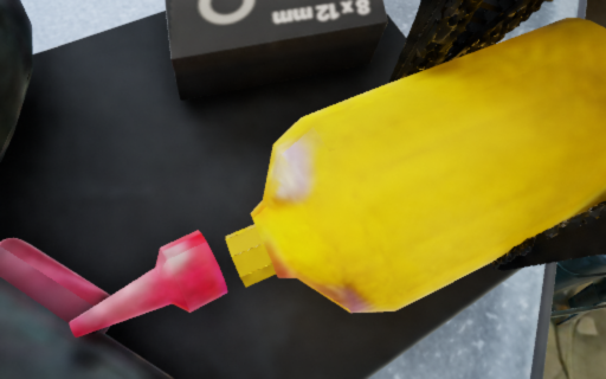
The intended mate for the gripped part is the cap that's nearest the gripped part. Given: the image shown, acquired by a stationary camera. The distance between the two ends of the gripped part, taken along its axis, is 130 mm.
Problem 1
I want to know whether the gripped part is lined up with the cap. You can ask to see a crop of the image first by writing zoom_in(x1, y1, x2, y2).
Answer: zoom_in(160, 119, 420, 379)
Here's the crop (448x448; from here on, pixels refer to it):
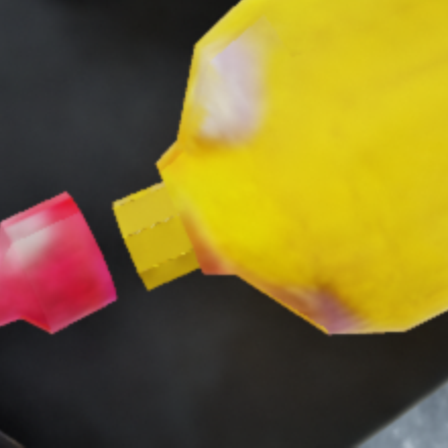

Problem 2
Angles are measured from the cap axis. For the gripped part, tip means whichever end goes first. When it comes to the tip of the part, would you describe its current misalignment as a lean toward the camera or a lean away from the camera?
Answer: Away

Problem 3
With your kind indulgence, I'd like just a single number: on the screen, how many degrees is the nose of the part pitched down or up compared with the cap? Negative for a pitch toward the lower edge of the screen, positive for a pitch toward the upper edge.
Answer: +2°

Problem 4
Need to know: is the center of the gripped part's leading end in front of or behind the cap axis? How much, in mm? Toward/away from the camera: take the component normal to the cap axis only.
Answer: Can't tell exactly from this view: somewhere between 8 mm in front and 4 mm behind. A closer look or another angle would help.

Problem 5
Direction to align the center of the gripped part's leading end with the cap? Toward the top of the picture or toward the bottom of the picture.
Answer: Up

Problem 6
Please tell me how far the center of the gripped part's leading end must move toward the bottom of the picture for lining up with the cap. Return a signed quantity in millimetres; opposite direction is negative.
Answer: -3

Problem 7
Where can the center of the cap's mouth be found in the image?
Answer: (89, 246)

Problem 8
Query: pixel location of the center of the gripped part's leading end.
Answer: (130, 245)

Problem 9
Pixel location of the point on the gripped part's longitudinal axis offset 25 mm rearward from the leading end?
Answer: (271, 184)

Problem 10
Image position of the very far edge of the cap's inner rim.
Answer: (83, 249)

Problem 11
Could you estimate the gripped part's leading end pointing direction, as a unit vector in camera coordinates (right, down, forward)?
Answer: [-0.91, 0.38, -0.13]

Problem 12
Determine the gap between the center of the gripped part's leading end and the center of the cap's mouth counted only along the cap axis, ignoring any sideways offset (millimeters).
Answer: 5

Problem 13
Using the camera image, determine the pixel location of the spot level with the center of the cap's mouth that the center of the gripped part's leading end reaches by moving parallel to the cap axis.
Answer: (99, 260)

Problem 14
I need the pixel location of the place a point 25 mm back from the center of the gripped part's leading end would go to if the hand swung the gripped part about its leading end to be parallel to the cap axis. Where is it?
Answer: (261, 183)
